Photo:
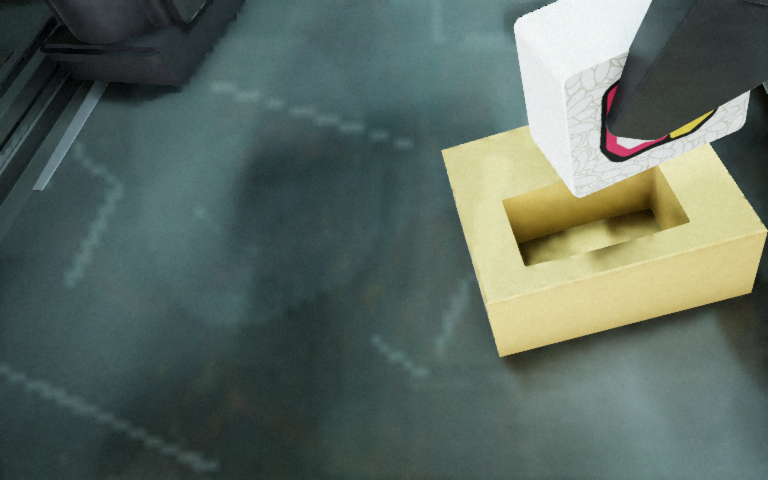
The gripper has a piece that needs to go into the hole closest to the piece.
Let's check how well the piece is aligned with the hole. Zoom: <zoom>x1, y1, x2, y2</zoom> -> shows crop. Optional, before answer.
<zoom>378, 0, 768, 390</zoom>
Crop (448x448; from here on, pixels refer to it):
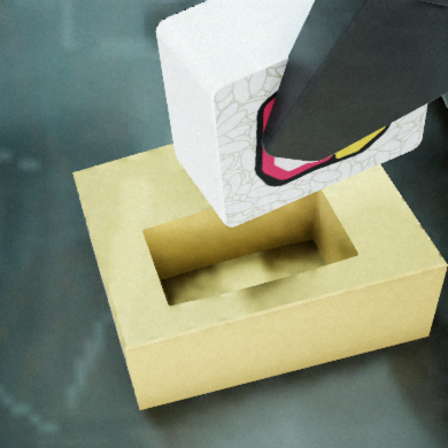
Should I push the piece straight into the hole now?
Not yet. Turn the piece 9 deg clockwise, as seen from its rear end. Move the piece 8.7 mm to the left and 2.6 mm toward the viewer. Then slide it straight in.
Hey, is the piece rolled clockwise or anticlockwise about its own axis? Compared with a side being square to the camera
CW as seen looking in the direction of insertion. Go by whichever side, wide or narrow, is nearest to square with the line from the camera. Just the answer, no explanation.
anticlockwise
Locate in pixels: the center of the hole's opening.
(244, 241)
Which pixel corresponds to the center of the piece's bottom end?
(292, 154)
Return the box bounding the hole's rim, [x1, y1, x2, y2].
[141, 179, 360, 308]
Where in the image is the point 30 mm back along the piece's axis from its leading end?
(291, 11)
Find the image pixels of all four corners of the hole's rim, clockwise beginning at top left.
(141, 228), (315, 179), (360, 257), (169, 308)
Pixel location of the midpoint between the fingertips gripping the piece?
(271, 113)
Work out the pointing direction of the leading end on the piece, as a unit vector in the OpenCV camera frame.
[0.27, 0.60, 0.75]
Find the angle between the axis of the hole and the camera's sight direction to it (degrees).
40 deg
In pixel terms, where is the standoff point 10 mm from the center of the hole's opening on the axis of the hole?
(243, 208)
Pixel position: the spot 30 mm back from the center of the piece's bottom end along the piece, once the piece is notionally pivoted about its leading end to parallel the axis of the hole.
(296, 10)
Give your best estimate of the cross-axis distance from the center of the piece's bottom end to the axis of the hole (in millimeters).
9.0 mm
